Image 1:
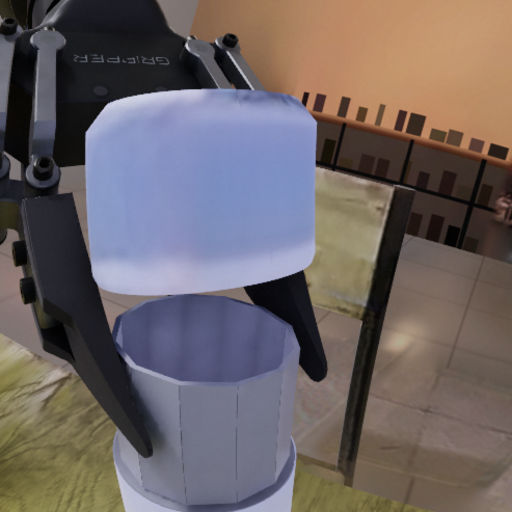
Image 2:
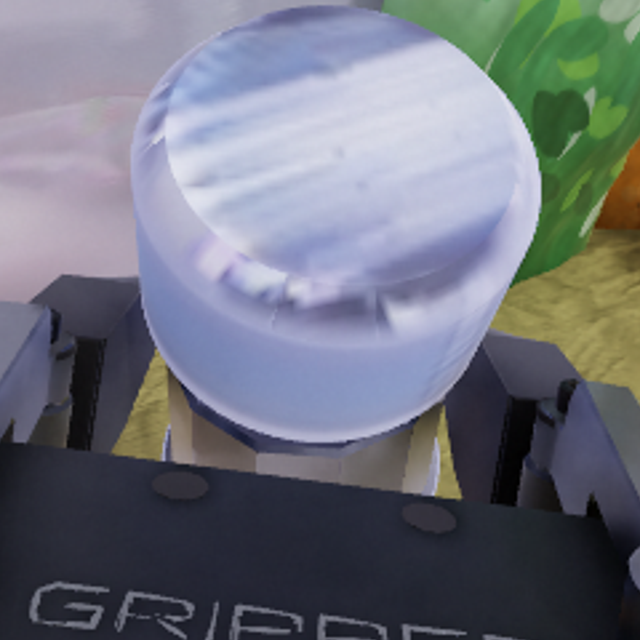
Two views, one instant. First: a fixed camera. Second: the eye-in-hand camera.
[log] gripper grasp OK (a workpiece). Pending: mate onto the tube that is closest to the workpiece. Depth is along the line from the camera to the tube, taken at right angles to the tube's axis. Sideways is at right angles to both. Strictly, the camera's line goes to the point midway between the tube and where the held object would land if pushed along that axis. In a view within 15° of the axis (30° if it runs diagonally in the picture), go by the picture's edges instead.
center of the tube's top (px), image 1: [205, 333]
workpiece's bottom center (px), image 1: [203, 266]
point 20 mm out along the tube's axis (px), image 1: [212, 248]
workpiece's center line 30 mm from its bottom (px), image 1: [201, 126]
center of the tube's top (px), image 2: [311, 330]
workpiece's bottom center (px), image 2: [317, 274]
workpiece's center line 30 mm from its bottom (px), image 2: [341, 153]
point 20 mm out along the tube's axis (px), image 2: [317, 241]
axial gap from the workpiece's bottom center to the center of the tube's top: 15.3 mm
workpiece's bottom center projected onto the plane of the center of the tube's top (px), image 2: [312, 341]
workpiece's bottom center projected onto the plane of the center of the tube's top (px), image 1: [199, 329]

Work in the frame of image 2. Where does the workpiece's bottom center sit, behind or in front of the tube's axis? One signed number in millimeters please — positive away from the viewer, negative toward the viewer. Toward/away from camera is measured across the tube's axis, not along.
-2.2

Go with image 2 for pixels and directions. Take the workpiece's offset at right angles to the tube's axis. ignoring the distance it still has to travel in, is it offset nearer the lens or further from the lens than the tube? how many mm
nearer the lens, 2.2 mm

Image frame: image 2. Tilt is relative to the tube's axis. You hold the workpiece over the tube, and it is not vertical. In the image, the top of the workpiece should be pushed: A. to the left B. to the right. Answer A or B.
A

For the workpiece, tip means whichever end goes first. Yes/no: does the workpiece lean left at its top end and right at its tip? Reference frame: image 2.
no

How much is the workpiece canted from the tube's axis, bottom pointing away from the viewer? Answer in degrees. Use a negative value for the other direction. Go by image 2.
13

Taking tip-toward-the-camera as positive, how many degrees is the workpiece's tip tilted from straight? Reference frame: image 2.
-13 degrees

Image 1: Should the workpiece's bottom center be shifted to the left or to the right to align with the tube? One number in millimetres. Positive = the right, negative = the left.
1.4

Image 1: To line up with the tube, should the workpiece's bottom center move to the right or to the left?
right

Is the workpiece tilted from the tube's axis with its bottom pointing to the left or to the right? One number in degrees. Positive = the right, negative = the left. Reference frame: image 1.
10

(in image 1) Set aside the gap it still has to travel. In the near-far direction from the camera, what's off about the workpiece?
It's too far from the camera.
